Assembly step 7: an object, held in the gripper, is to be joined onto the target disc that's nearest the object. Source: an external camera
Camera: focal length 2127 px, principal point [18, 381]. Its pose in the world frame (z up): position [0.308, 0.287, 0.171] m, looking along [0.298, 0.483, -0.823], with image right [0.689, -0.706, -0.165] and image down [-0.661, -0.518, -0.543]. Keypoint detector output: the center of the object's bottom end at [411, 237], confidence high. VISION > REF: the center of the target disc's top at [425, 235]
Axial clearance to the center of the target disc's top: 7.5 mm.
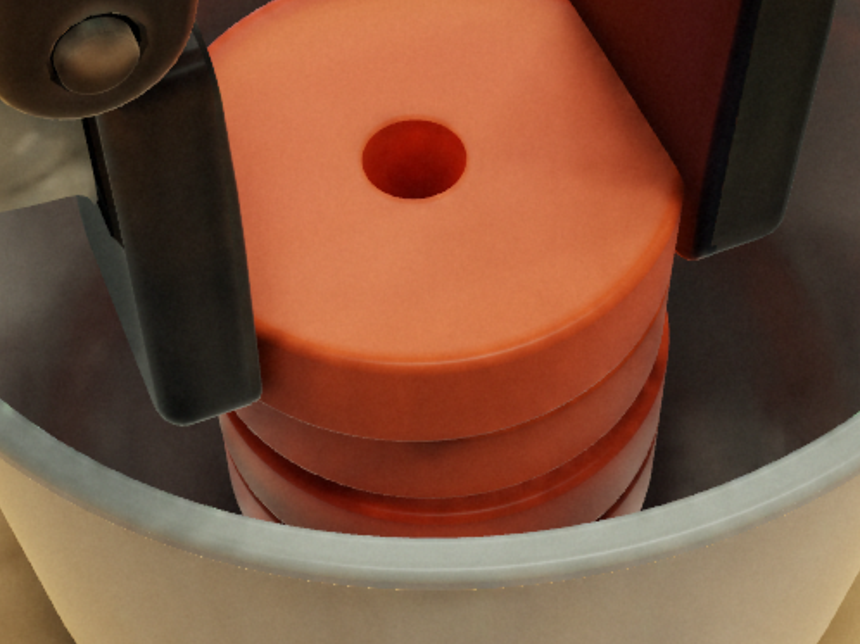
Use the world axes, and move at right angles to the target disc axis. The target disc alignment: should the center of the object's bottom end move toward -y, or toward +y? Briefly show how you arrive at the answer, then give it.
Move to the right ≈ 1.1 mm, along [0.63, -0.77, 0.00]
Move further from the camera ≈ 5.8 mm, along [0.77, 0.63, 0.00]
y: 1.1 × -0.77 + 5.8 × 0.63 = 2.8 mm
Answer: +y
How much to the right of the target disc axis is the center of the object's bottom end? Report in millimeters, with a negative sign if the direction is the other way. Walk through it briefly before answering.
Lower end at [411, 237], target disc at [425, 235]
Gap along the axis ≈ 7.5 mm
Pushed straight on, it lands at [413, 295]
Its miss has a component of 14.0 px to the left
Scale that way ≈ 12.99 px/mm
Offset = 14.0 / 12.99 = 1.1 mm
Answer: -1.1
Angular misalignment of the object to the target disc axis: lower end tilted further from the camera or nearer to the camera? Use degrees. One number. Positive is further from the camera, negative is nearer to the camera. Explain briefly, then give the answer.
If it were straight, the object would be seen about 37° from end-on
It's seen about 38° from end-on
Its rear end leans 38 - 37 = 1° further from the camera, so its lower end points nearer to the camera
Answer: -1
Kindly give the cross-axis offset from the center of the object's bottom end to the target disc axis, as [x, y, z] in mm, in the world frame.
[5.2, 2.8, 0.0]
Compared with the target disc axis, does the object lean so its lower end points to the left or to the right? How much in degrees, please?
Left, 1°
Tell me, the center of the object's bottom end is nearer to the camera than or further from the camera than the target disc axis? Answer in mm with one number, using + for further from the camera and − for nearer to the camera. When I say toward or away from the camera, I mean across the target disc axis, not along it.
-5.8
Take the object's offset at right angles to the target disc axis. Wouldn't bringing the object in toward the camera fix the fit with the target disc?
No
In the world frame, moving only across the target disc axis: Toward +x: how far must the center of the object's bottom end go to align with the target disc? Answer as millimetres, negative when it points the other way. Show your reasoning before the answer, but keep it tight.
Move to the right ≈ 1.1 mm, along [0.63, -0.77, 0.00]
Move further from the camera ≈ 5.8 mm, along [0.77, 0.63, 0.00]
x: 1.1 × 0.63 + 5.8 × 0.77 = 5.2 mm
Answer: 5.2
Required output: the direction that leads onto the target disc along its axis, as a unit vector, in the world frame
[0.00, 0.00, -1.00]
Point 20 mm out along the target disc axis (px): [423, 67]
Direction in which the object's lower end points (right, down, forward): [0.15, 0.56, 0.81]
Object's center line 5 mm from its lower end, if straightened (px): [410, 196]
